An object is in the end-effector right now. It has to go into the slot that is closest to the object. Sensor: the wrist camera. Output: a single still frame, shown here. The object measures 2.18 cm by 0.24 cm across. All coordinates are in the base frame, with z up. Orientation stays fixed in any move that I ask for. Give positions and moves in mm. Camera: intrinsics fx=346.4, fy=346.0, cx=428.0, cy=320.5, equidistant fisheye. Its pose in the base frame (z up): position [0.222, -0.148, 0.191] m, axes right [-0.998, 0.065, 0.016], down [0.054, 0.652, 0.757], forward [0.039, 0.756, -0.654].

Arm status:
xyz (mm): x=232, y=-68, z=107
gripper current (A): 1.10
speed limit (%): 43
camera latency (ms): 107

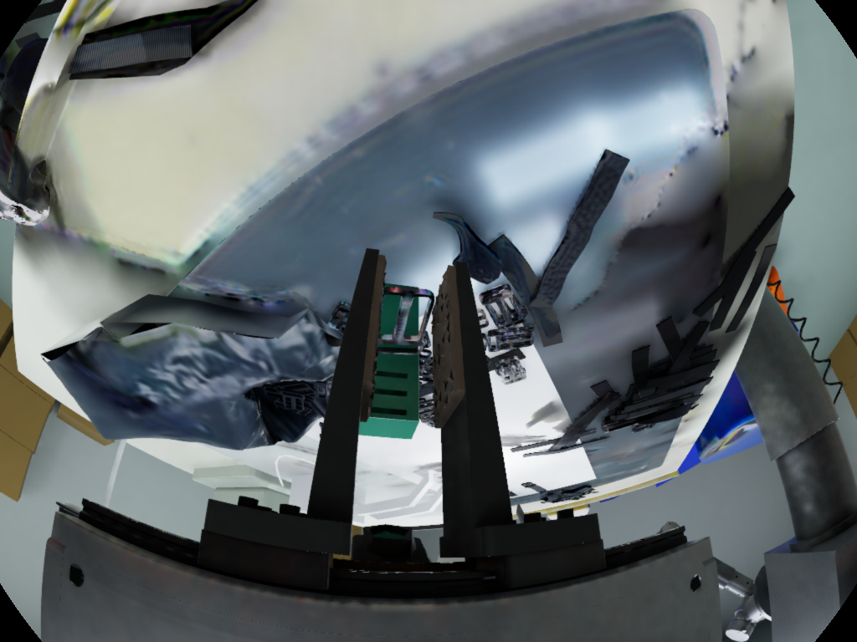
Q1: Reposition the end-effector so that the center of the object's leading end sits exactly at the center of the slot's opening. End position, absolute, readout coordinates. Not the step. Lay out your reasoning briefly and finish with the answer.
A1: Now at x=232, y=-68, z=107
Move by x=10, y=32, z=0
x: 232 + 10 = 242
y: -68 + 32 = -36
z: 107 + 0 = 107
So: x=242, y=-36, z=107

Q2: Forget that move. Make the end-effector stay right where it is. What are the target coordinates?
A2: x=232, y=-68, z=107
